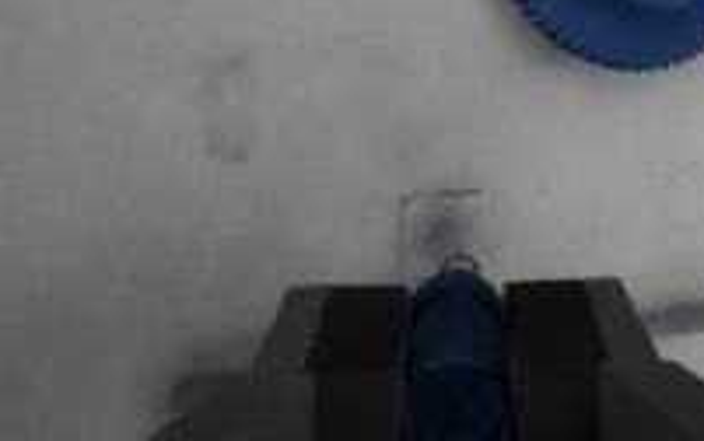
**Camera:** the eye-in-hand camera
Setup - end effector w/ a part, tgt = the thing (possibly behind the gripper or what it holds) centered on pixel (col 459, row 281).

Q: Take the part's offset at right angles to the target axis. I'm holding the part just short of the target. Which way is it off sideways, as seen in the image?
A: Left.
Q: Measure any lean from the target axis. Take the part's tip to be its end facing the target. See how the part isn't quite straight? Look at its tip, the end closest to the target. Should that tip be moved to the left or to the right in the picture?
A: Left
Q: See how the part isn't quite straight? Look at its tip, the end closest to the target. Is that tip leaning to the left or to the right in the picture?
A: Right
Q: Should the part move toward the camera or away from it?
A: away
